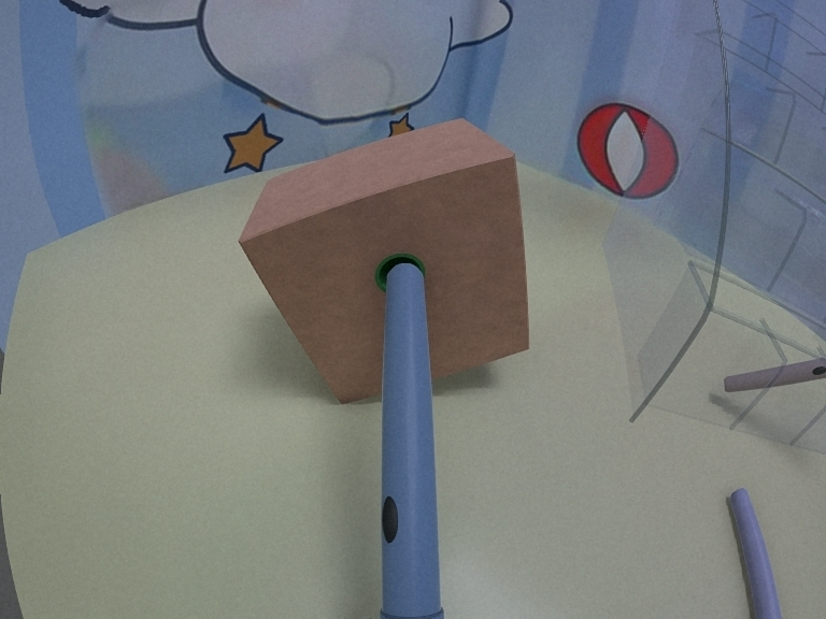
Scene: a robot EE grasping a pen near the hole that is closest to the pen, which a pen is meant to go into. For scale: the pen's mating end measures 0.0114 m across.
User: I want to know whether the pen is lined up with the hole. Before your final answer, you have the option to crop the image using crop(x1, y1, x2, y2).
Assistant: crop(260, 120, 540, 400)
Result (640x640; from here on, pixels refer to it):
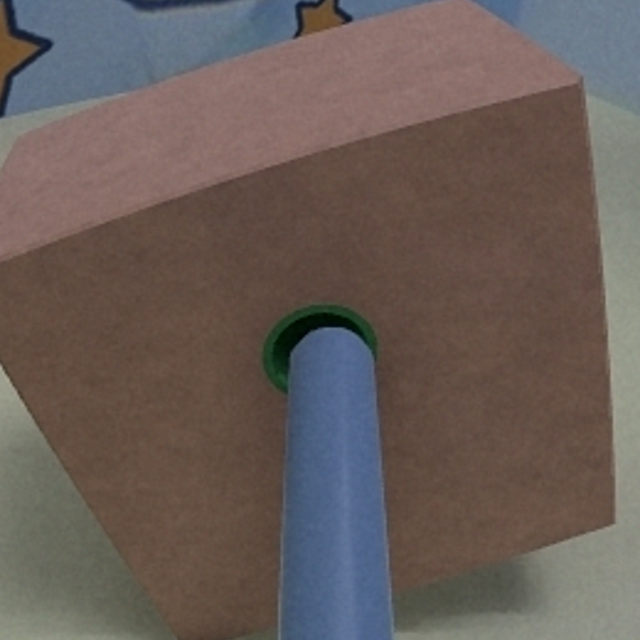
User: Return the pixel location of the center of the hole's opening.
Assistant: (320, 354)
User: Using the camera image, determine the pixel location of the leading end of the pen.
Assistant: (331, 346)
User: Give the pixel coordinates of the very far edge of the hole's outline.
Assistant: (330, 392)
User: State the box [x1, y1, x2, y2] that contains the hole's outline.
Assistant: [271, 312, 368, 393]
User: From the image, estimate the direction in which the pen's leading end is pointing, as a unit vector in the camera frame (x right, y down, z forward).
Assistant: [-0.02, -0.86, 0.52]
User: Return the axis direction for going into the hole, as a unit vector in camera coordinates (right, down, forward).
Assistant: [-0.17, -0.63, 0.76]
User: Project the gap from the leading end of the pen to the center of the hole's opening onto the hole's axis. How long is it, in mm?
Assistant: 10.3 mm
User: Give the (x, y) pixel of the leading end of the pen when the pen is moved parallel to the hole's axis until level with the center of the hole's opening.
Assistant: (319, 303)
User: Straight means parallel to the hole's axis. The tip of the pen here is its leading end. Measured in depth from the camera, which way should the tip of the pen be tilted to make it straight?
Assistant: Away from the camera
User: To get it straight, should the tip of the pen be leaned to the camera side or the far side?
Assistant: Lean it 18° to the far side.
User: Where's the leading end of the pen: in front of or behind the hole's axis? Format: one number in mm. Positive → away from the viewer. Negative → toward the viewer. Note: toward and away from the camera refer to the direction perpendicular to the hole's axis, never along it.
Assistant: -8.0
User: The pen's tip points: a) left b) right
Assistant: b
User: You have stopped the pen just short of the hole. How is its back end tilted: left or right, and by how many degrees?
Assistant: Left, 11°
